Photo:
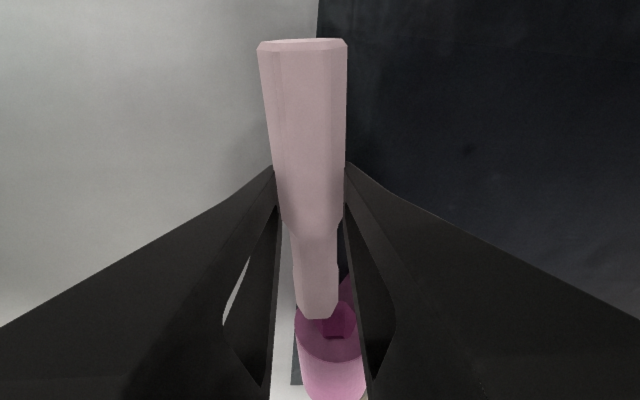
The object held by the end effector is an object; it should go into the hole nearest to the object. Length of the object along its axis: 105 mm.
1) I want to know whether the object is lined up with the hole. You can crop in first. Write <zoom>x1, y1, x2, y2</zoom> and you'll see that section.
<zoom>180, 150, 430, 400</zoom>
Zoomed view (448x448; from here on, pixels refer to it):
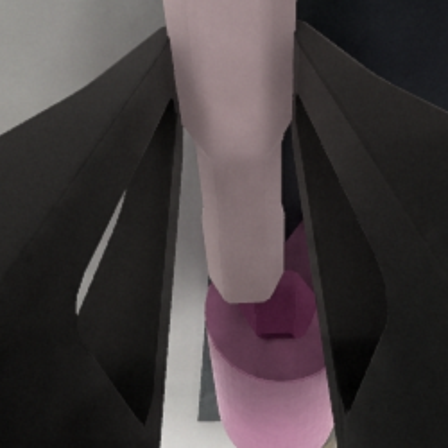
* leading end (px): (246, 274)
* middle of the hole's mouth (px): (278, 302)
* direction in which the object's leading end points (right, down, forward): [0.03, 0.83, 0.55]
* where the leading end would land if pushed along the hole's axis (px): (247, 294)

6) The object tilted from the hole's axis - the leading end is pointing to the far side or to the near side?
near side

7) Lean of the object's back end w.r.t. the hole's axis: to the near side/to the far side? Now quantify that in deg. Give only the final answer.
far side, 2°

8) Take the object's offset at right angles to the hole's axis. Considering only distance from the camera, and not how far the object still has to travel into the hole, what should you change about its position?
Move it closer to the camera

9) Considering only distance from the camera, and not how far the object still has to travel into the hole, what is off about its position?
It is too far from the camera
